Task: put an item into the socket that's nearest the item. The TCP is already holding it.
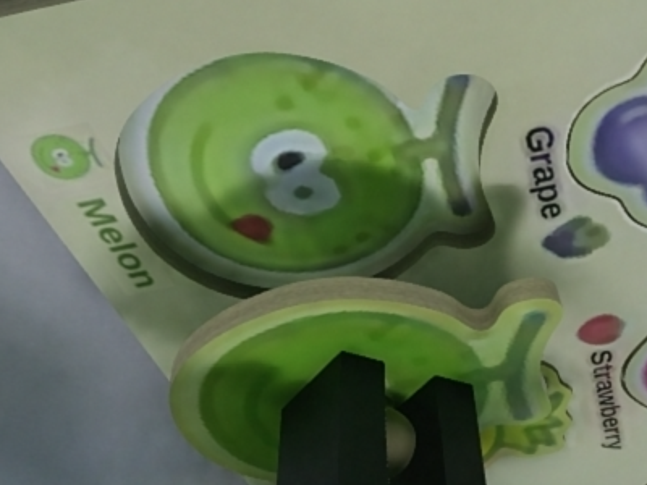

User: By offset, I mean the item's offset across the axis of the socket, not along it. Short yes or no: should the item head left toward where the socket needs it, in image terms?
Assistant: Yes
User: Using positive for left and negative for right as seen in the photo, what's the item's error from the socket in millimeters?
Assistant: -9.4 mm
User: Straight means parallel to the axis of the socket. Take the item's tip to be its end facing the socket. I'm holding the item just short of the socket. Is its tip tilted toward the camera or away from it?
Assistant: Toward the camera.
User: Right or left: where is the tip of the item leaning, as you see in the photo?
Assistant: left
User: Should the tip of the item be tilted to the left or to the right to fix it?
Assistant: The tip should be tilted to the right.
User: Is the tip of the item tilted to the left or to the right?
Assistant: The tip is tilted to the left.
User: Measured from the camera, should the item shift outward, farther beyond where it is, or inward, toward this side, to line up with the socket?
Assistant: Inward
